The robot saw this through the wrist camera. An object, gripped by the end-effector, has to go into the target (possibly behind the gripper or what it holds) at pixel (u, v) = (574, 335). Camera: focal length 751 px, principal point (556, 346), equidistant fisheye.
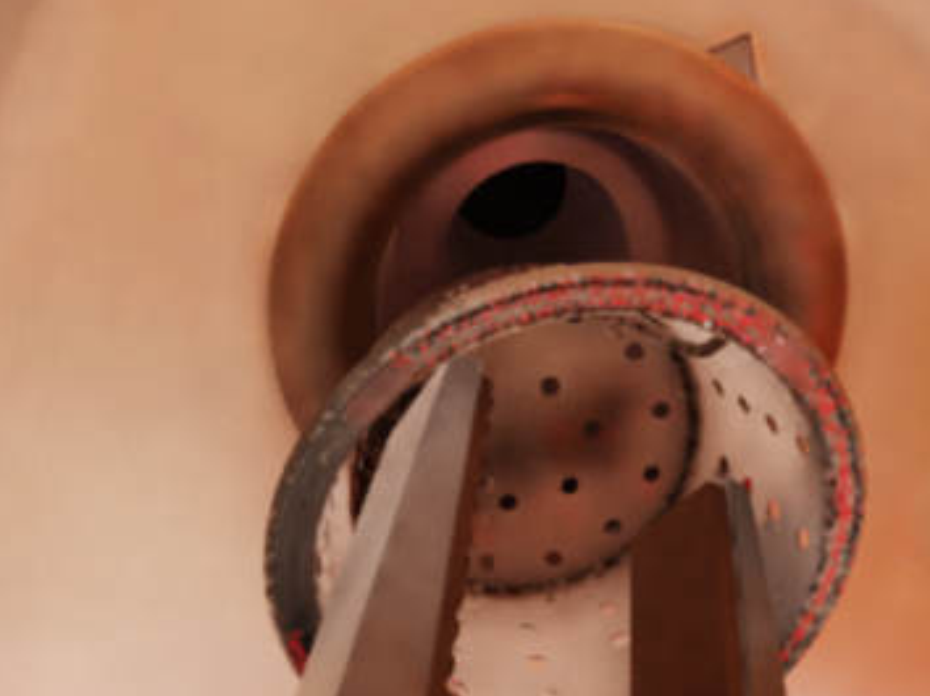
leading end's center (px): (527, 444)
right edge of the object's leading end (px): (695, 385)
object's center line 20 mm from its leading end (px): (554, 500)
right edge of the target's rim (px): (800, 270)
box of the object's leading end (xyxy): [342, 262, 697, 594]
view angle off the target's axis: 22.3°
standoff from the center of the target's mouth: 15.2 mm
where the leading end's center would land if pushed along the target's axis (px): (520, 406)
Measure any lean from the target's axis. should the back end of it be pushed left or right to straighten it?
left
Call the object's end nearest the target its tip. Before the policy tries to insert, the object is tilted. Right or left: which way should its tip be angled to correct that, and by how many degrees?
Right, 6.7 degrees
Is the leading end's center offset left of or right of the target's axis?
left
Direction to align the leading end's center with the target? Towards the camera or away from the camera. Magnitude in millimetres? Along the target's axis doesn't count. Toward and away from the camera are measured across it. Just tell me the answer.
10.9 mm towards
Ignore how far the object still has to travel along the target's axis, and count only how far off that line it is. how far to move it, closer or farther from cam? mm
closer, 10.9 mm
